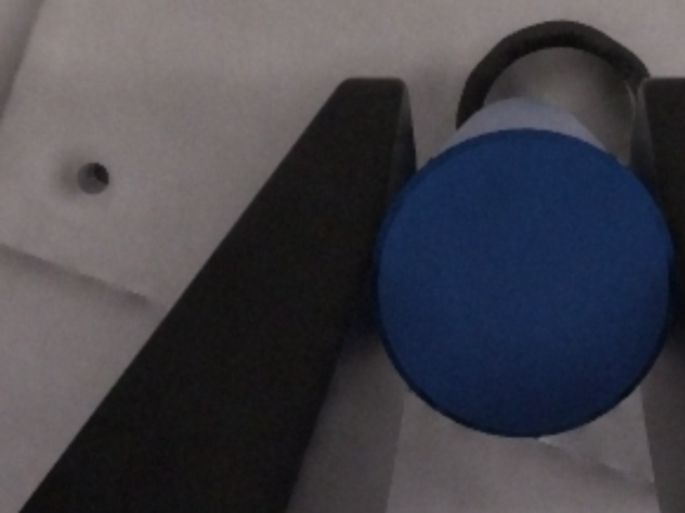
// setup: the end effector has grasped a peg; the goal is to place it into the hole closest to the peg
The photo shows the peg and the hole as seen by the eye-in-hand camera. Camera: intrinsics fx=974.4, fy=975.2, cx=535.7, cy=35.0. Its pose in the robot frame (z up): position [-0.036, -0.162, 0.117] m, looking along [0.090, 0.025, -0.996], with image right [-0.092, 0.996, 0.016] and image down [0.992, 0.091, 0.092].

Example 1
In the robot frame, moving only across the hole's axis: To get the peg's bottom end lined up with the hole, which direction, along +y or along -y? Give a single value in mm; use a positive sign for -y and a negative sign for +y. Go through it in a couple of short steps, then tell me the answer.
Move right ≈ 4.0 mm, along [-0.09, 1.00, 0.00]
Move down in the image ≈ -4.2 mm, along [1.00, 0.09, 0.00]
y: 4.0 × 1.0 + -4.2 × 0.09 = 3.6 mm
Answer: -3.6
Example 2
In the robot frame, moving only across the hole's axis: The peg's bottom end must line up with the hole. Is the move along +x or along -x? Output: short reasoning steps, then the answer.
Move right ≈ 4.0 mm, along [-0.09, 1.00, 0.00]
Move down in the image ≈ -4.2 mm, along [1.00, 0.09, 0.00]
x: 4.0 × -0.09 + -4.2 × 1.0 = -4.6 mm
Answer: -x
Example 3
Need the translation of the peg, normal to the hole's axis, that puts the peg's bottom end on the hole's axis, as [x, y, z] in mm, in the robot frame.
[-4.5, 3.6, 0.0]
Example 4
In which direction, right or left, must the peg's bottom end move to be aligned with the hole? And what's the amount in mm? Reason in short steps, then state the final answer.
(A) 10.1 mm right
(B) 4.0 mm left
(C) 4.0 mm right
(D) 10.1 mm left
Leading end at (522, 175), hole at (560, 127)
Gap along the axis ≈ 4.1 mm
Pushed straight in, it lands at (522, 166)
Its miss has a component of 38.0 px left
Scale that way ≈ 9.46 px/mm
Offset = 38.0 / 9.46 = 4.0 mm
Answer: C
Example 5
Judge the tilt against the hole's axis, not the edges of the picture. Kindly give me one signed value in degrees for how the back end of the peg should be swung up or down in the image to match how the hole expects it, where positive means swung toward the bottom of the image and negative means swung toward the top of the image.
+7°
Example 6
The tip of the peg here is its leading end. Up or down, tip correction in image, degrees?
Up 7°
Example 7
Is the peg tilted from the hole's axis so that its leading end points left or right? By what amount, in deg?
0°
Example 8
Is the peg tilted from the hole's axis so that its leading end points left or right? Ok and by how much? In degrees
0°
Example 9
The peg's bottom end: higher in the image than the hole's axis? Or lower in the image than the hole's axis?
lower
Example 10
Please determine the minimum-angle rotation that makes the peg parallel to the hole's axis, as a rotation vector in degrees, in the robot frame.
[-1, 7, 0]
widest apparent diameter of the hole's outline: 160 px
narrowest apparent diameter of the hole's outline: 158 px
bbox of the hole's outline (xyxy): [480, 47, 639, 205]
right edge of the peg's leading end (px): (600, 174)
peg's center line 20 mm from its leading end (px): (522, 203)
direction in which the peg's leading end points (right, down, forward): [-0.02, 0.03, 1.00]
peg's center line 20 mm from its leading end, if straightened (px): (523, 233)
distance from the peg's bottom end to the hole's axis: 5.8 mm
